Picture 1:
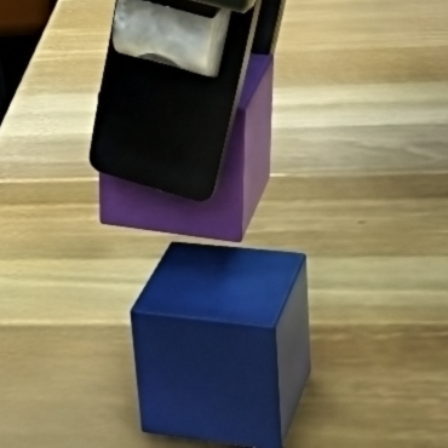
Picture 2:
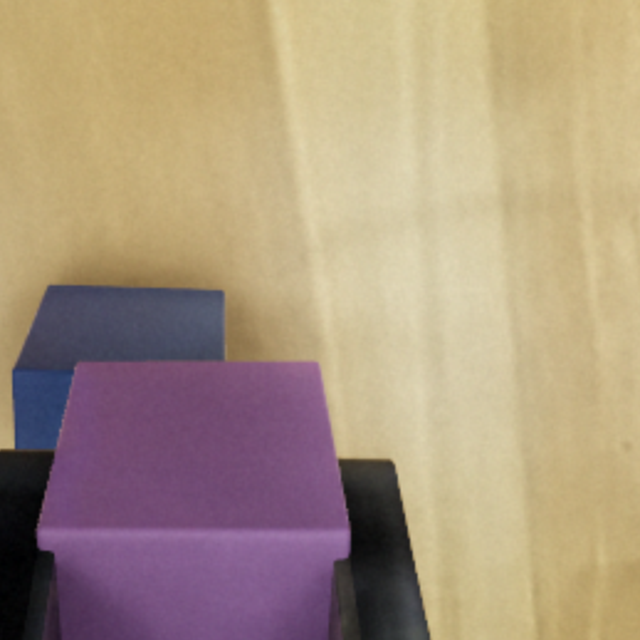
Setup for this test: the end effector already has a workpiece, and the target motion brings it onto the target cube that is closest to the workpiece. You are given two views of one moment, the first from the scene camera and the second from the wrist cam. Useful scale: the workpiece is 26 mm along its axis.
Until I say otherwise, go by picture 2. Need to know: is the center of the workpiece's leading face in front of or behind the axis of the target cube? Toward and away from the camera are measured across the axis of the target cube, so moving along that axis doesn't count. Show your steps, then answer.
Picture 2: leading end at x=199, y=458, target cube at x=118, y=467
Picture 1: leading end at x=186, y=201, target cube at x=219, y=280
Let g be the gap along the axis, d the offset away from picture 2's camera, and s the offset to the right in picture 2
s ≈ 9.2 mm
In picture 2 it looks -2.2 mm out along the axis: 0.57 g + 0.82 d - 0.05 s = -2.2
In picture 1 it looks 14.5 mm out along the axis: 0.87 g - 0.18 d + 0.47 s = 14.5
Solving: g = 9.8 mm, d = -9.0 mm
Answer: in front
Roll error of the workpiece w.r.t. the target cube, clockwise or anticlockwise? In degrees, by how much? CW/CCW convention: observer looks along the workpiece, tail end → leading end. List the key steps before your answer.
Across its leading end, its midline runs from x=83, y=458 to x=316, y=458
Matched to the target cube, that would run from x=82, y=455 to x=315, y=462
So it's rolled about 2° anticlockwise
Answer: anticlockwise, 2°
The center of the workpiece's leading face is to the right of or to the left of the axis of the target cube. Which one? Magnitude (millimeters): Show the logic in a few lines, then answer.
Leading end at x=199, y=458, target cube at x=118, y=467
Gap along the axis ≈ 9.9 mm
Pushed straight on, it lands at x=201, y=410
Its miss has a component of 76.1 px to the right
Scale that way ≈ 8.29 px/mm
Offset = 76.1 / 8.29 = 9.2 mm
Answer: right, 9.2 mm
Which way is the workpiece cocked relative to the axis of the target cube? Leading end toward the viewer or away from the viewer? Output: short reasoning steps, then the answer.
Leading end at x=199, y=458
20 mm back along its center line: x=196, y=600
If it were straight, that would be at x=194, y=586
The difference has a component of 13.6 px away from the viewer
At about 9.12 px/mm, that's 13.6 / 9.12 = 1.5 mm
Its tail end leans asin(1.5 / 20) = 4° that way, so its leading end points toward the viewer
Answer: toward
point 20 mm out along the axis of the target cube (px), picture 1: x=212, y=178
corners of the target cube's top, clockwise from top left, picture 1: x=170, y=239, x=308, y=251, x=275, y=326, x=127, y=310
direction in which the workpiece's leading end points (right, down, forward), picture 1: [0.04, 0.91, 0.40]
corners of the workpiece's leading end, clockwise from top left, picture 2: x=75, y=358, x=320, y=358, x=312, y=550, x=89, y=549
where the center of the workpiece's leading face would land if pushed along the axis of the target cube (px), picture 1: x=190, y=249
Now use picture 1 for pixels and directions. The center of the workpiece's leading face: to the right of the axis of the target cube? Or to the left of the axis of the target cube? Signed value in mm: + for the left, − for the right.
4.9
